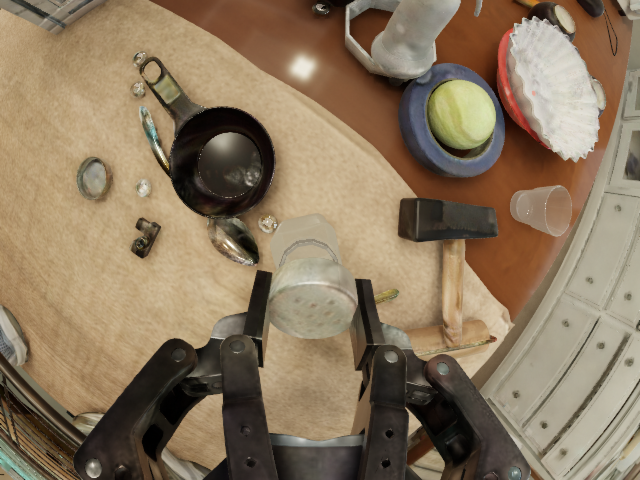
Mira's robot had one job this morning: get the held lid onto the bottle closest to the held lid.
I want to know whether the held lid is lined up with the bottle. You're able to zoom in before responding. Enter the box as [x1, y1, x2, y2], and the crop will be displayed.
[240, 180, 410, 350]
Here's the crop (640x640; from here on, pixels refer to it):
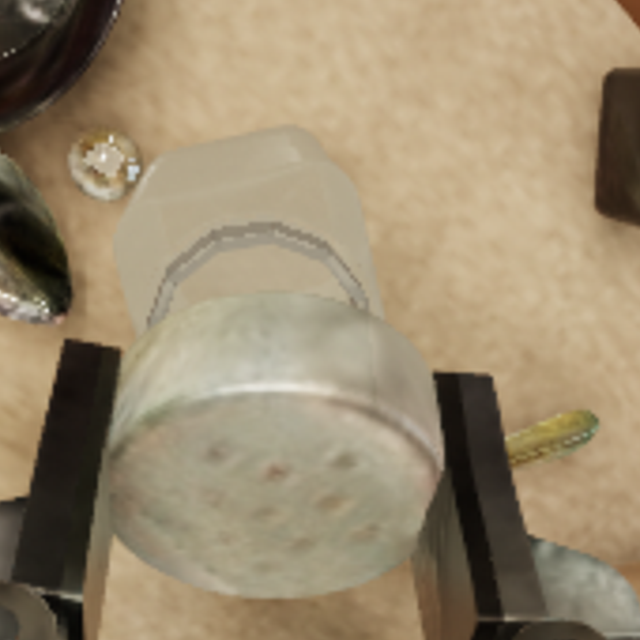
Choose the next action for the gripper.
Tilt the held lid's tail end 6° right and 25° to the near side, pivoting on its leading end. Move the held lid 2 mm to the far side. Then push it straight on.
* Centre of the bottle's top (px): x=261, y=344
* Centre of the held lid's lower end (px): x=271, y=409
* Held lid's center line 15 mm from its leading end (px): x=271, y=503
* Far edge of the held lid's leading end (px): x=294, y=511
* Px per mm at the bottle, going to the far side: 6.2
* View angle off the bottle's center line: 18°
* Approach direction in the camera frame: [-0.08, -0.19, 0.98]
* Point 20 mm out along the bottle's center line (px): x=267, y=388
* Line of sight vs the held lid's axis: 46°
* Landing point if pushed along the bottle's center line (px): x=260, y=334
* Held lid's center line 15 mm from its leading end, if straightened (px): x=279, y=457
